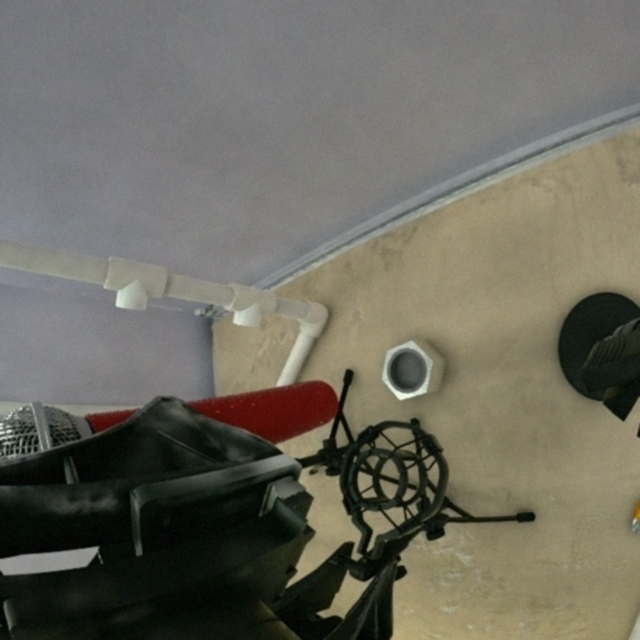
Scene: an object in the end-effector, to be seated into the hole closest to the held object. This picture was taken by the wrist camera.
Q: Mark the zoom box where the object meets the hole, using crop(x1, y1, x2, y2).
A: crop(160, 280, 440, 560)
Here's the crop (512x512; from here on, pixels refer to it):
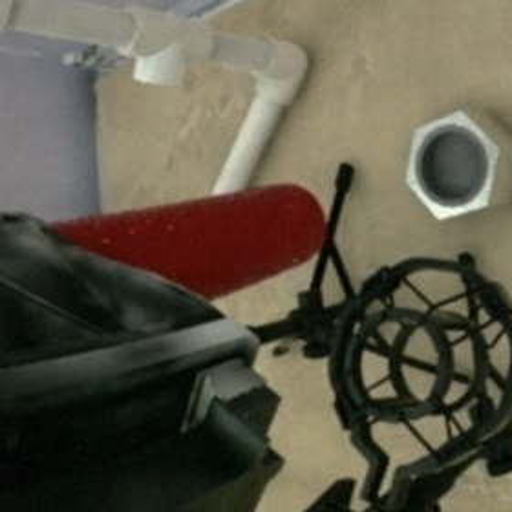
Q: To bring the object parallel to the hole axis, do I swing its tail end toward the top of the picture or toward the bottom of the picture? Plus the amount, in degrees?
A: up, 5°
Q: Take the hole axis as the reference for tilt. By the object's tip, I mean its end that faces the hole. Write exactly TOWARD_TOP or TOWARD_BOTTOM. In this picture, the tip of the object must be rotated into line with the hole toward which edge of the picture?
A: TOWARD_BOTTOM
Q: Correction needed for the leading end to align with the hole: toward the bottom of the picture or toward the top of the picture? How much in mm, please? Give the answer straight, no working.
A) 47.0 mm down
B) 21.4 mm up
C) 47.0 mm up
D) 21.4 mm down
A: B
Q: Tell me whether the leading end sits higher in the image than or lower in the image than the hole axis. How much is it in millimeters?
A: lower, 21.4 mm
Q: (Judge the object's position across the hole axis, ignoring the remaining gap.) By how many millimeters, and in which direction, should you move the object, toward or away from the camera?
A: 12.0 mm toward the camera
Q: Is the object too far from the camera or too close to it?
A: Too far from the camera, by 12.0 mm.
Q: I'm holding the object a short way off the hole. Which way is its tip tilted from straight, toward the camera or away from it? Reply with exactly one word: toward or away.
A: away
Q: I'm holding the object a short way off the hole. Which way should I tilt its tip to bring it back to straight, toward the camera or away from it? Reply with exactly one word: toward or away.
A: toward
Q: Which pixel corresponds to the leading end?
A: x=291, y=223
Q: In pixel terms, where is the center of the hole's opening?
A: x=450, y=166
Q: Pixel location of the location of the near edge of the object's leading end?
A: x=327, y=220
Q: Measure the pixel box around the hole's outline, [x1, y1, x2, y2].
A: [420, 131, 481, 200]
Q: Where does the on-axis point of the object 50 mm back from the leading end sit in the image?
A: x=221, y=244
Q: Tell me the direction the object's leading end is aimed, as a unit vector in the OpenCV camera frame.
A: [0.54, 0.05, 0.84]
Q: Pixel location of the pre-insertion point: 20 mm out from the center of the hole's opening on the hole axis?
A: x=435, y=167
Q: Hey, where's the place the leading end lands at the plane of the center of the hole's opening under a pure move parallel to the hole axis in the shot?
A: x=437, y=201
